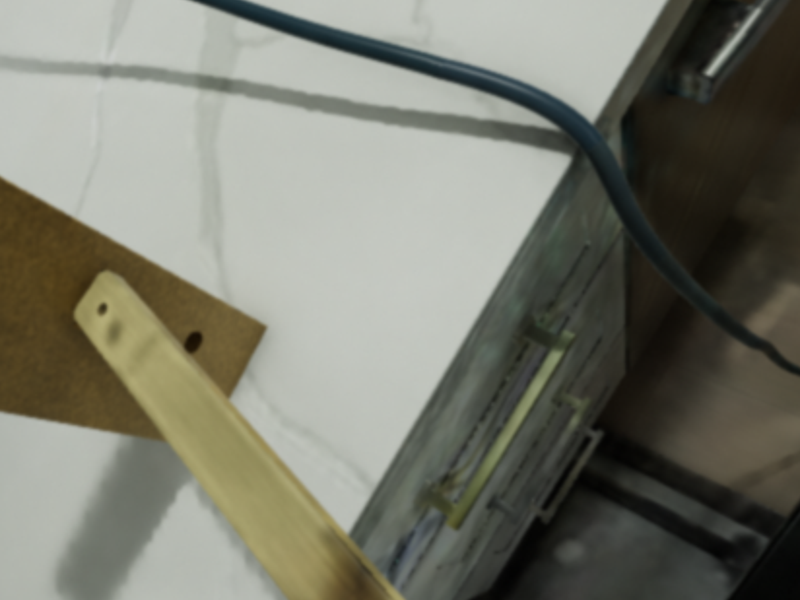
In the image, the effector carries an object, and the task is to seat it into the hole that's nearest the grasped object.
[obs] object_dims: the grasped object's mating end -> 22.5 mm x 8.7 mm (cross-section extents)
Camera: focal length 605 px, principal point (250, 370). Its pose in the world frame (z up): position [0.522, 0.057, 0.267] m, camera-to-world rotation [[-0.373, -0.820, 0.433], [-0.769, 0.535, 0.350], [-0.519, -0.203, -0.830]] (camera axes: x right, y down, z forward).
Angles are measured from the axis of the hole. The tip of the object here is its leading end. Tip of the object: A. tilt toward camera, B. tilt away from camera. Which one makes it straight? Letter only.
A
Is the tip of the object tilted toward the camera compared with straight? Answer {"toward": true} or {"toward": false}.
{"toward": false}
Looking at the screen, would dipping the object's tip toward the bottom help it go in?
Yes
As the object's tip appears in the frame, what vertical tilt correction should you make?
Tip tilted down
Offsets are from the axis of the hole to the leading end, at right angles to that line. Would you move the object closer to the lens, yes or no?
No
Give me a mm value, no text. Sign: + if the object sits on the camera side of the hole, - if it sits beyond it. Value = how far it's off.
6
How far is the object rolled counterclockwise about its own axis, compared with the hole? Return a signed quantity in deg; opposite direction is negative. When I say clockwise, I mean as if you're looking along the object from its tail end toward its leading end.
0
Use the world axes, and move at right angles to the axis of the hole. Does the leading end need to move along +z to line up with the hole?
No
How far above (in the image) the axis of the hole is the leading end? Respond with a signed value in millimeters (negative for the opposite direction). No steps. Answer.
2
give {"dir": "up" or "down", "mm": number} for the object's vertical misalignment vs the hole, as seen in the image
{"dir": "up", "mm": 2}
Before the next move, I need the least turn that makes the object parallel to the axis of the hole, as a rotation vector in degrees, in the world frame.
[2, -4, 12]
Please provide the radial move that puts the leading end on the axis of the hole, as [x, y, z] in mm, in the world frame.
[-1.4, 2.3, -5.4]
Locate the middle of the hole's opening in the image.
(98, 301)
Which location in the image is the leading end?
(94, 293)
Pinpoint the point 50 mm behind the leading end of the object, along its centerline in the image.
(159, 371)
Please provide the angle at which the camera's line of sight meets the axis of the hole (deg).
41 degrees
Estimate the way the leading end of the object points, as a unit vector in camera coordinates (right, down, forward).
[-0.57, -0.58, 0.59]
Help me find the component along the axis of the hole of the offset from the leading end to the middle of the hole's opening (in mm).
3 mm
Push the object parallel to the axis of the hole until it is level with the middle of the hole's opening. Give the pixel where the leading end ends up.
(90, 290)
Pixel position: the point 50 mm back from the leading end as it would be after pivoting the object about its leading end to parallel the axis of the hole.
(183, 346)
